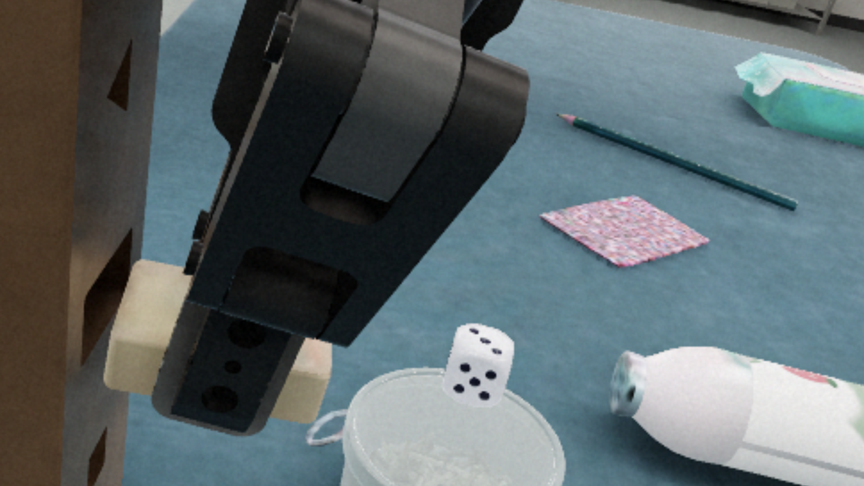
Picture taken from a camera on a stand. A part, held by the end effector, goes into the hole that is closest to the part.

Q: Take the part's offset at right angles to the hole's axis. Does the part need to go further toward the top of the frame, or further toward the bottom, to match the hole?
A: Further toward the top
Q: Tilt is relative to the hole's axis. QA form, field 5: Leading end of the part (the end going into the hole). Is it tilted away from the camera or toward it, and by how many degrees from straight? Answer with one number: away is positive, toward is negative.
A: -6°
